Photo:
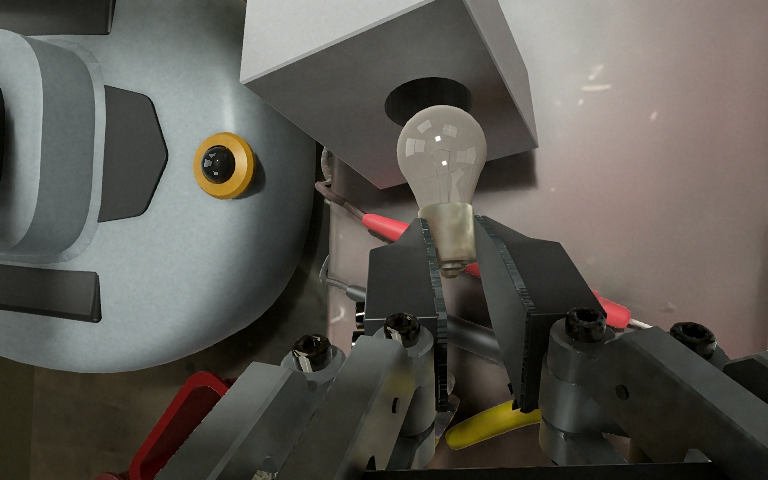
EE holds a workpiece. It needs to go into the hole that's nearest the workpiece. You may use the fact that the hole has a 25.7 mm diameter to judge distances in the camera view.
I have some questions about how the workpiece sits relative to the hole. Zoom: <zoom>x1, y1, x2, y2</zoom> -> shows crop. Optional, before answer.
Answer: <zoom>220, 0, 580, 360</zoom>
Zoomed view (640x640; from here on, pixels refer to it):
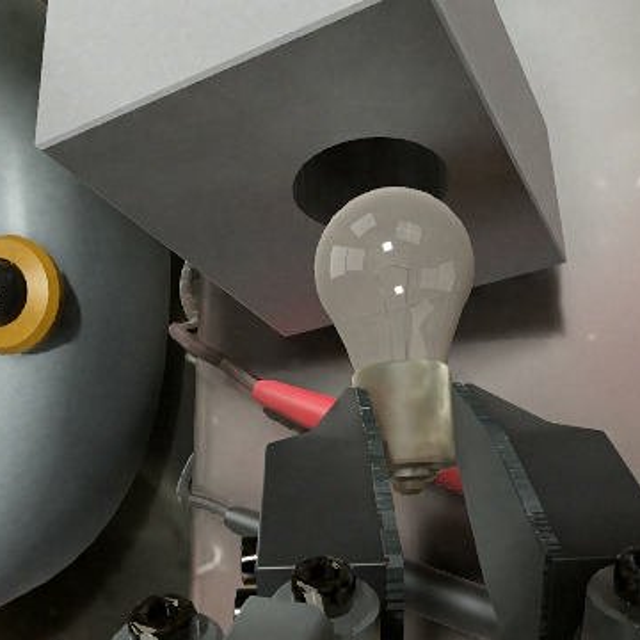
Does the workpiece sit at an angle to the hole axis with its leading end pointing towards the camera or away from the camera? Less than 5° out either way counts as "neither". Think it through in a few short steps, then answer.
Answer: If it were straight, the workpiece would be seen about 56° from end-on
It's seen about 65° from end-on
Its tail end leans 65 - 56 = 9° away from the camera, so its leading end points towards the camera
=> towards
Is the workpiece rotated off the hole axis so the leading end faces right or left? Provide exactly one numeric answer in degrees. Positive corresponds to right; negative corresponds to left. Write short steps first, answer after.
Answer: Leading end at (388, 194)
30 mm back along its center line: (401, 375)
If it were straight, that would be at (400, 365)
The difference has a component of 0.5 px right
At about 6.62 px/mm, that's 0.5 / 6.62 = 0.1 mm
Its tail end leans asin(0.1 / 30) = 0° that way
=> 0
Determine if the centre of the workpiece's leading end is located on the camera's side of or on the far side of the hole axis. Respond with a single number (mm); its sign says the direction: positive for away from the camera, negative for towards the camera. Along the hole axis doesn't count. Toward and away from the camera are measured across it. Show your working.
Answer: Leading end at (388, 194), hole at (370, 188)
Gap along the axis ≈ 3.1 mm
Pushed straight in, it lands at (386, 178)
Its miss has a component of 7.8 px towards the camera
Scale that way ≈ 3.65 px/mm
Offset = 7.8 / 3.65 = 2.1 mm
=> -2.1
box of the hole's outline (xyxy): [292, 137, 449, 230]
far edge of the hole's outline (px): (373, 230)
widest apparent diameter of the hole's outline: 157 px
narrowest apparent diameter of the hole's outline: 93 px
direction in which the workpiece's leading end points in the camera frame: [-0.05, -0.98, 0.18]
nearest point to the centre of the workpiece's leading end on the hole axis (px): (371, 204)
